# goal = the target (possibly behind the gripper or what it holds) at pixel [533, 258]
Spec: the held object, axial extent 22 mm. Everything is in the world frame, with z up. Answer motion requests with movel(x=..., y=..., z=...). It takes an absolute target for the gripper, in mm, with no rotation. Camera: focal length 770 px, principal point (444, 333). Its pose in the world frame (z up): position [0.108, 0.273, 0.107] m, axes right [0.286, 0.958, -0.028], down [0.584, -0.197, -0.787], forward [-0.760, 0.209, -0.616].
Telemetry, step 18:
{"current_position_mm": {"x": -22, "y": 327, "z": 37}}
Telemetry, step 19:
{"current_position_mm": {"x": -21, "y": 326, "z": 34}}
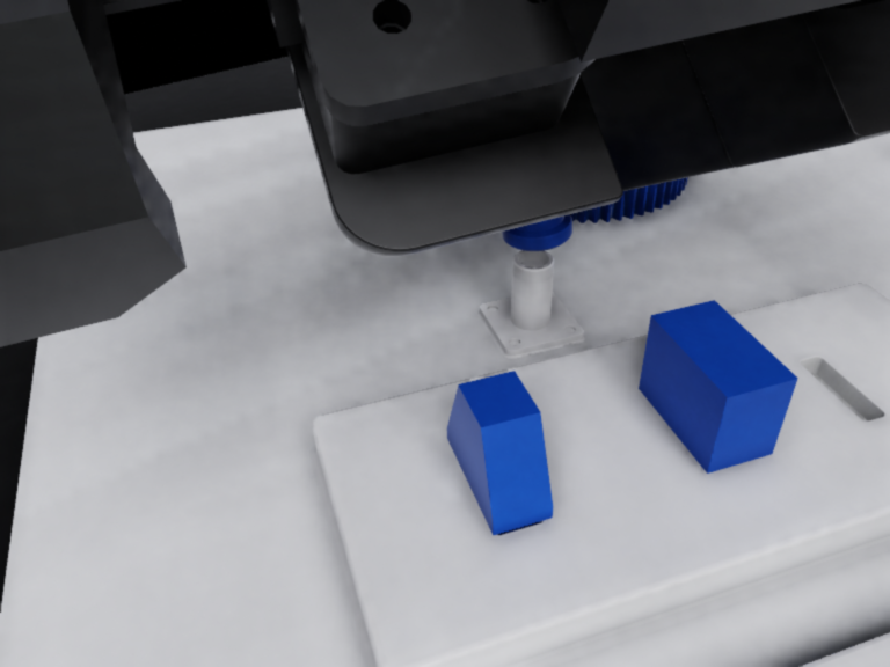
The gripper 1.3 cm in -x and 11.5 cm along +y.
movel(x=-34, y=441, z=34)
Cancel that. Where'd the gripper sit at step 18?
{"x": -22, "y": 327, "z": 37}
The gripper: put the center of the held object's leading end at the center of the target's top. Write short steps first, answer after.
Now at {"x": -21, "y": 326, "z": 34}
Move by {"x": 4, "y": -2, "z": -3}
x: -21 + 4 = -17
y: 326 - 2 = 324
z: 34 - 3 = 31
Final answer: movel(x=-17, y=324, z=31)
